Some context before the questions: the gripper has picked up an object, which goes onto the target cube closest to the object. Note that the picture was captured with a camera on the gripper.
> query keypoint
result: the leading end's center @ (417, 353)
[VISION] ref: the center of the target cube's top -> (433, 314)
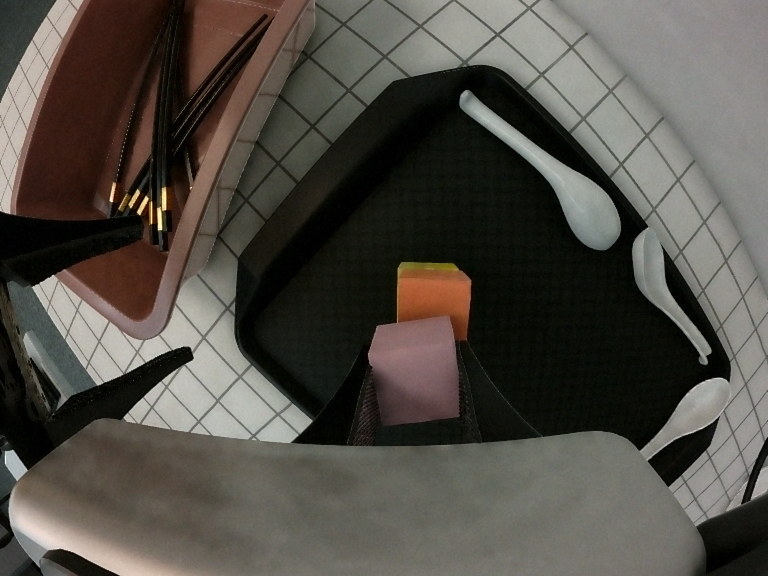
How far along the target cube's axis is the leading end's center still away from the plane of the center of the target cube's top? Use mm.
Unclear from nearly end-on: probably 0 to 18 mm. A look from the side would help.

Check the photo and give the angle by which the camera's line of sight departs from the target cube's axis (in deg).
13.8

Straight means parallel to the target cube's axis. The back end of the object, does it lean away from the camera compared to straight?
Yes

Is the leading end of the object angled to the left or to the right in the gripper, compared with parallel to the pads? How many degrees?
0.1° right

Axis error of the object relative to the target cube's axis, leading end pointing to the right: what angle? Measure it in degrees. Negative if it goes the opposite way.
-0.6

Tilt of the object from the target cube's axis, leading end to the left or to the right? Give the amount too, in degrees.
0.6° left

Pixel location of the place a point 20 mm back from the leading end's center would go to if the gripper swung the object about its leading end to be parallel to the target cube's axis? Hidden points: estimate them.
(417, 369)

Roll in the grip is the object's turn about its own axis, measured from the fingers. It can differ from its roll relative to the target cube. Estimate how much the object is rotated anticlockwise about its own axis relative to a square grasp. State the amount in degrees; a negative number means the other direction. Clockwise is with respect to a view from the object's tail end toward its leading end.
6.2

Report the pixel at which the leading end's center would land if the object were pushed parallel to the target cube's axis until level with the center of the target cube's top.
(418, 350)

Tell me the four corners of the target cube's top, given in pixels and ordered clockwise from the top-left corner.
(398, 277), (471, 279), (467, 350), (396, 348)

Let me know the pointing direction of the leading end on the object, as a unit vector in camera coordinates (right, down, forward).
[0.09, -0.23, 0.97]

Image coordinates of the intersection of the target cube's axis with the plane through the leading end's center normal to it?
(434, 316)

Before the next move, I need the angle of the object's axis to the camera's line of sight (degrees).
23.5

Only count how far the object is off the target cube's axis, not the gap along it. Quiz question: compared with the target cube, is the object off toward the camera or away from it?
Away from it

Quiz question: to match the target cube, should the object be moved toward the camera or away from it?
Toward it

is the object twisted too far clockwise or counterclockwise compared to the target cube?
counterclockwise

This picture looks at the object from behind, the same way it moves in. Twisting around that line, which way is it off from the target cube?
Counterclockwise.
